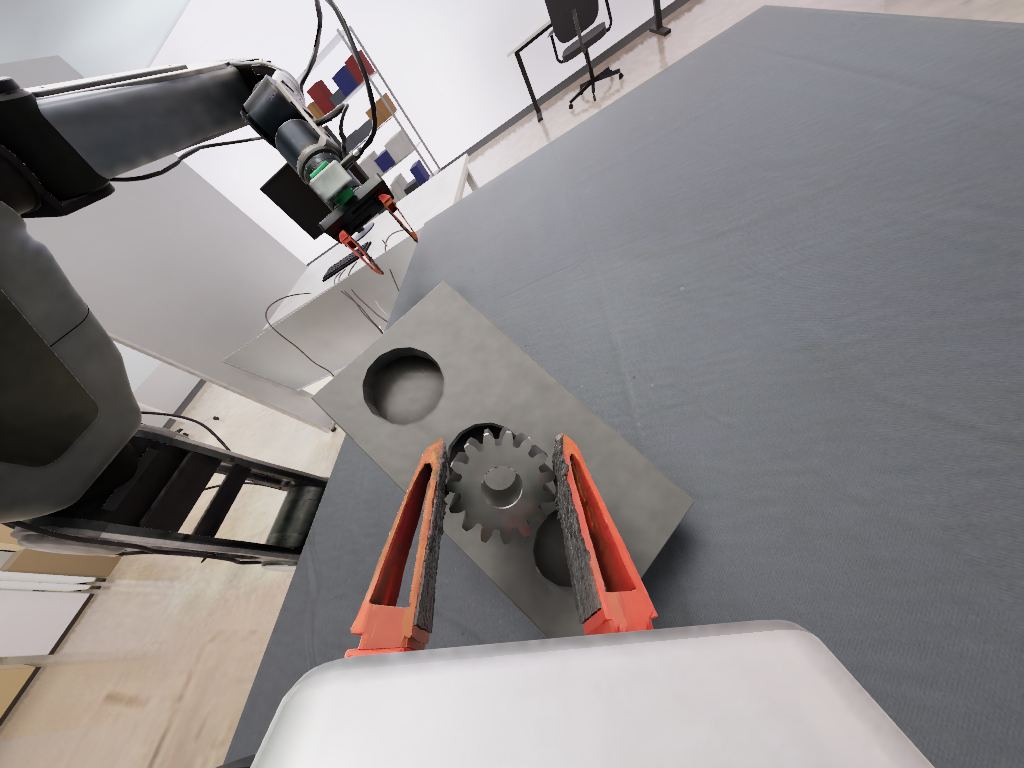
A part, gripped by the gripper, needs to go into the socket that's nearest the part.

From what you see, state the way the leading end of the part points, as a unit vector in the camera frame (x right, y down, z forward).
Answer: [-0.08, 0.08, 0.99]

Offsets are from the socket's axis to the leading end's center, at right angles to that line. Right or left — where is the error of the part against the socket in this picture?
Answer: Right

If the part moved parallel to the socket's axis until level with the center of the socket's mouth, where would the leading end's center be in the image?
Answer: (498, 469)

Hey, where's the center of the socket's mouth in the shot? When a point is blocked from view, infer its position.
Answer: (486, 464)

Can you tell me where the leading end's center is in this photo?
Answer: (499, 473)

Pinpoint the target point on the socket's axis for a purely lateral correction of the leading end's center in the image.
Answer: (485, 466)

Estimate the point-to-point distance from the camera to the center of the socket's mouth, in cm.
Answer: 17.9 cm

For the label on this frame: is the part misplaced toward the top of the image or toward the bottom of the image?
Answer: Bottom

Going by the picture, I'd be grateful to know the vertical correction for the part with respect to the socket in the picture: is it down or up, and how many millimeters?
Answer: Up, 3.1 mm

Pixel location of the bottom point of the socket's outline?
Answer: (485, 508)

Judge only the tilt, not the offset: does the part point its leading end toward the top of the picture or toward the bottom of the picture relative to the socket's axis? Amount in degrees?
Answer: up, 9°

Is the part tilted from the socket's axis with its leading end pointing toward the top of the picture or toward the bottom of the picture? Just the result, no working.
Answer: up
